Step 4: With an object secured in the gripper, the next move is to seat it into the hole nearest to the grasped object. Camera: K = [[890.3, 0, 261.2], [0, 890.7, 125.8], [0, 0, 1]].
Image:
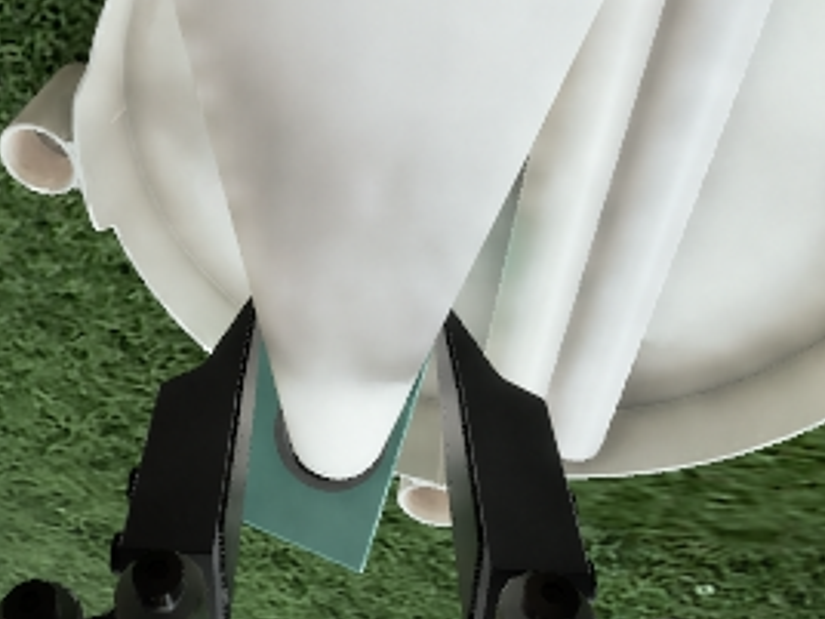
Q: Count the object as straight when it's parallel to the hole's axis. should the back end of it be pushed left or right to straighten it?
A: left
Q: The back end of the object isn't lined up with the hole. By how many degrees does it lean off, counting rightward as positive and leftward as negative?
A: +3.2°
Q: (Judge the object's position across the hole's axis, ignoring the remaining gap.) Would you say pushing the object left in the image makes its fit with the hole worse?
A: No
